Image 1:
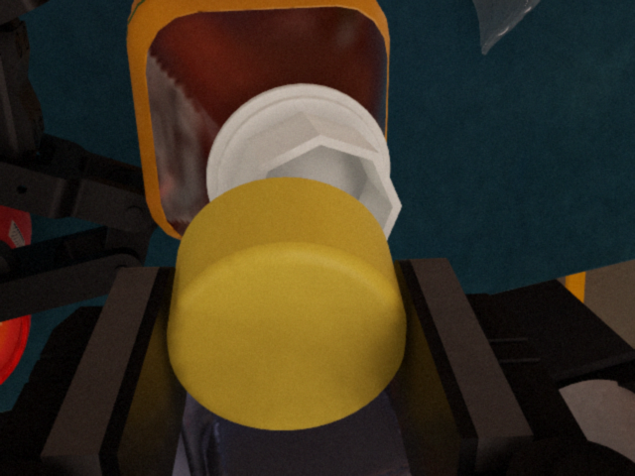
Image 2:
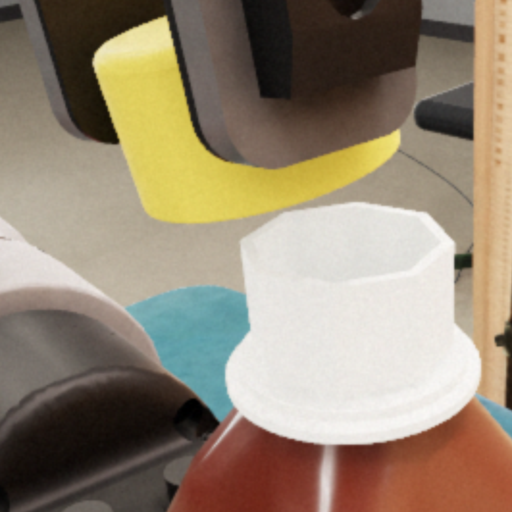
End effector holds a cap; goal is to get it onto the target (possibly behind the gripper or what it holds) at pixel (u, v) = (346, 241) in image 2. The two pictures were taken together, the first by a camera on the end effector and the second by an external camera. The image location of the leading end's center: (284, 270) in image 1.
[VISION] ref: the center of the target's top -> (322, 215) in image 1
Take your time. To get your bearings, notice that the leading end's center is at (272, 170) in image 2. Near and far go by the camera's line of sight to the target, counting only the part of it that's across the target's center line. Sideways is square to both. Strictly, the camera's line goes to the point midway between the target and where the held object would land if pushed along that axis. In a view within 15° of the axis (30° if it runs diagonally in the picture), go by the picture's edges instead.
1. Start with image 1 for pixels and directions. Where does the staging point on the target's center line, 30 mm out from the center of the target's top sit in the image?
(379, 313)

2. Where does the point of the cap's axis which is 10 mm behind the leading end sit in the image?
(286, 313)

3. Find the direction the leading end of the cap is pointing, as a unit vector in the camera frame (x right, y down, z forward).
[-0.07, -0.54, 0.84]

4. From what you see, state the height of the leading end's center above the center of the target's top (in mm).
7.9

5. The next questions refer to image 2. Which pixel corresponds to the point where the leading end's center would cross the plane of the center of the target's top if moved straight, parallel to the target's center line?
(278, 233)

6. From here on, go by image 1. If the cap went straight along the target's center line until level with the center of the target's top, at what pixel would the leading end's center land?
(275, 247)

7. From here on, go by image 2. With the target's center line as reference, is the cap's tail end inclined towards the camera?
no

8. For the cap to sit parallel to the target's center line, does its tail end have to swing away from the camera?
no

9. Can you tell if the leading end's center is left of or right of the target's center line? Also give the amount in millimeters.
8.1 mm left

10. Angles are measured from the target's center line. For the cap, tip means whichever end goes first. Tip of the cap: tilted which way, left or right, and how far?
11° to the right

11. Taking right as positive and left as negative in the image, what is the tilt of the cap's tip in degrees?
11°

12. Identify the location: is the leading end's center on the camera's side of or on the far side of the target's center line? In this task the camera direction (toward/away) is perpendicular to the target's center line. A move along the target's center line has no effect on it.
far side

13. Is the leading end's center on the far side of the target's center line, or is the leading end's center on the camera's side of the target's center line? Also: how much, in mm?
3.6 mm to the far side

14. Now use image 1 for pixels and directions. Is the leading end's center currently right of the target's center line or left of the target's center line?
left
